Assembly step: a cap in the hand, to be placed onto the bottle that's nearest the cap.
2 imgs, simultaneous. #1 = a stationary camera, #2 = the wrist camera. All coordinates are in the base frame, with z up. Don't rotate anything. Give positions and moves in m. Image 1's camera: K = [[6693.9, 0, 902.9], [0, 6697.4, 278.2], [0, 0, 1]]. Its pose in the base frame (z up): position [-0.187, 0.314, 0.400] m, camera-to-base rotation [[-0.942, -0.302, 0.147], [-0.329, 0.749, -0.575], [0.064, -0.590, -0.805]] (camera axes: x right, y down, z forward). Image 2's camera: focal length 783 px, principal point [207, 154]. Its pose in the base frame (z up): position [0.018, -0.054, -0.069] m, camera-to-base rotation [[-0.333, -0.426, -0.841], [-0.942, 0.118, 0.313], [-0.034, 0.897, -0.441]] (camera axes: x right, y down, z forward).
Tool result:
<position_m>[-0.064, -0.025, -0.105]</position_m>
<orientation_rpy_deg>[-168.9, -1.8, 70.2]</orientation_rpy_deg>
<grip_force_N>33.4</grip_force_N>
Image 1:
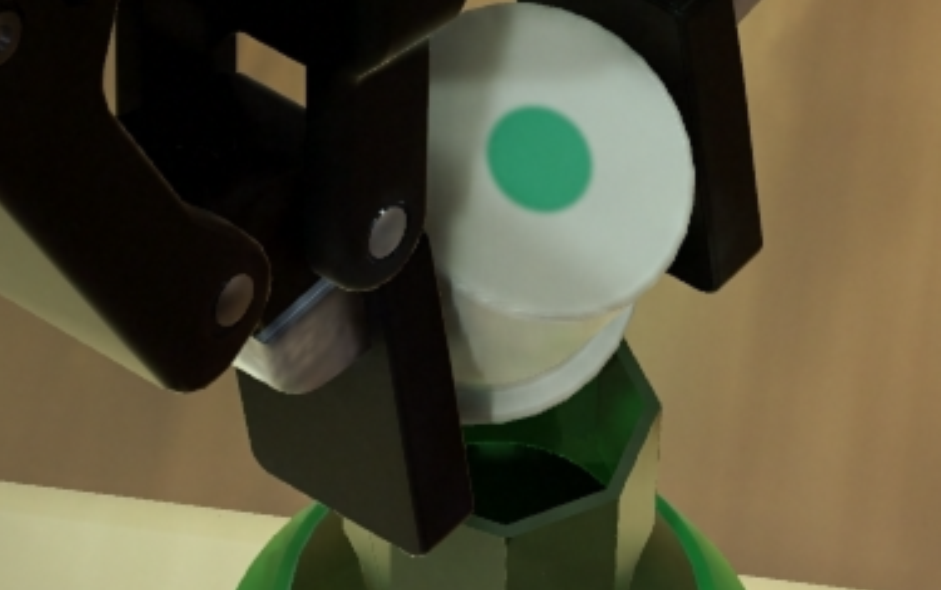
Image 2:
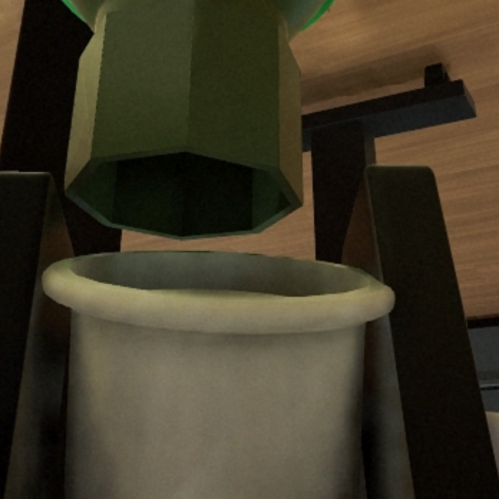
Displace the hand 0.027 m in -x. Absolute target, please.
[-0.091, -0.025, -0.105]
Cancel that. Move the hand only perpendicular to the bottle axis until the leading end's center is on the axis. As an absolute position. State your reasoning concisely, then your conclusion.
Now at [-0.064, -0.025, -0.105]
Move by [-0.008, 0.008, 0.000]
x: -0.064 - 0.008 = -0.072
y: -0.025 + 0.008 = -0.017
z: -0.105 + 0.000 = -0.105
Final answer: [-0.072, -0.017, -0.105]
